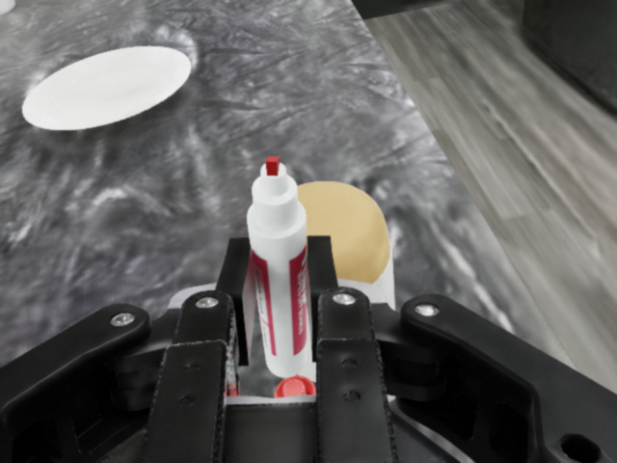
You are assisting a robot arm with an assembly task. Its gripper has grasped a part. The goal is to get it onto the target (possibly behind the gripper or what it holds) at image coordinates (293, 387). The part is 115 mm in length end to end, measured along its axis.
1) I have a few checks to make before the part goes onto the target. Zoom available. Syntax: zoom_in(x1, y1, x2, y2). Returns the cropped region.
zoom_in(200, 300, 340, 440)
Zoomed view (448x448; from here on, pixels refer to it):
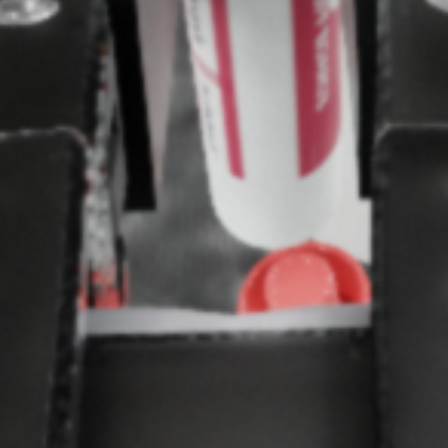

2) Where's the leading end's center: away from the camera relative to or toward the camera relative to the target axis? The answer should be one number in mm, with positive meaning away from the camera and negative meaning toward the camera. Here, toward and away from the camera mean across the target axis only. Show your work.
Leading end at [276, 189], target at [298, 281]
Gap along the axis ≈ 16.9 mm
Pushed straight on, it lands at [296, 261]
Its miss has a component of 18.9 px away from the camera
Scale that way ≈ 6.34 px/mm
Offset = 18.9 / 6.34 = 3.0 mm
So: 3.0

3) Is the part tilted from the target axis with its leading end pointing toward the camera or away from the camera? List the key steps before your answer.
Leading end at [276, 189]
30 mm back along its center line: [268, 75]
If it were straight, that would be at [234, 43]
The difference has a component of 36.9 px toward the camera
At about 6.55 px/mm, that's 36.9 / 6.55 = 5.6 mm
Its upper end leans asin(5.6 / 30) = 11° that way, so its leading end points away from the camera
So: away

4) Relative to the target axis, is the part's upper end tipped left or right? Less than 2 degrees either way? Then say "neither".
right
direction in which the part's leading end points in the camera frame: [0.00, 0.63, 0.78]
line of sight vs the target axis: 33 degrees
